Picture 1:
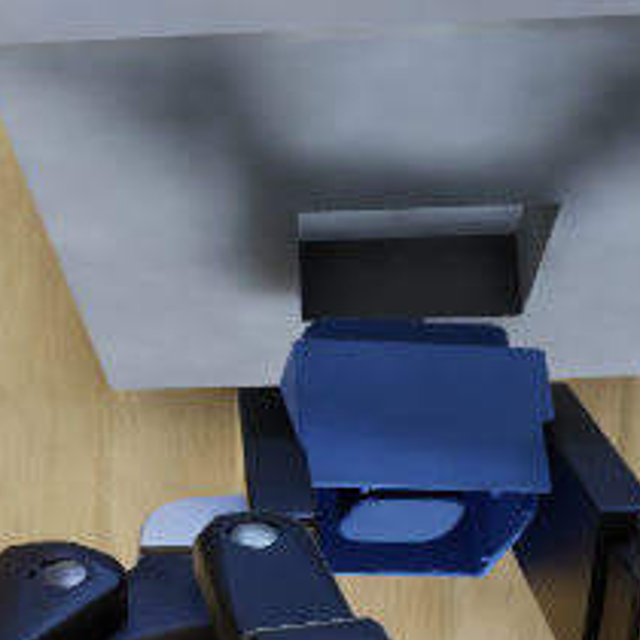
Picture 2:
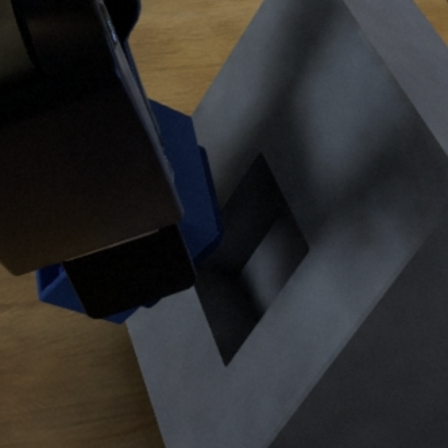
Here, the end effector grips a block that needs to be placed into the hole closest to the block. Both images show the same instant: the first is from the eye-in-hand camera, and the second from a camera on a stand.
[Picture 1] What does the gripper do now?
Tilt the block's rear end 2° left and 6° away from the camera, pivoting on its leading end. Turn it 11° counterclockwise, as seen from its rear end. Shift the block 5.0 mm right. Then guide it straight in.
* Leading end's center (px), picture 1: [386, 370]
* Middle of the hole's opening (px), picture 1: [418, 268]
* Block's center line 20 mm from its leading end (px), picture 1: [399, 507]
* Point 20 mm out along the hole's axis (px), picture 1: [426, 404]
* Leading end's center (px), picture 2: [175, 227]
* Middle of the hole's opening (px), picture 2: [243, 257]
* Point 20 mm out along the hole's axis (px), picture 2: [160, 234]
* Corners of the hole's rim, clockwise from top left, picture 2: [260, 150], [310, 249], [225, 368], [185, 264]
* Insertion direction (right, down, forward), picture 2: [0.77, 0.24, 0.59]
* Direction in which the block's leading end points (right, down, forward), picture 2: [0.70, 0.29, 0.65]
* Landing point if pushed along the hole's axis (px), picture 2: [235, 243]
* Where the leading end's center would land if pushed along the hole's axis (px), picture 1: [382, 271]
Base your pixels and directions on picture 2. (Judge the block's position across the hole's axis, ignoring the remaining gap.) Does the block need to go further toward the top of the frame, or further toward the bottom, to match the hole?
Further toward the bottom
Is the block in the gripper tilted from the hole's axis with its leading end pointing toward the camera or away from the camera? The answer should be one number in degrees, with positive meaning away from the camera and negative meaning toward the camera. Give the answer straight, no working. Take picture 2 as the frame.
5
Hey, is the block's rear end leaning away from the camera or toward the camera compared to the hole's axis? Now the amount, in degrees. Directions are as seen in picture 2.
Toward, 5°
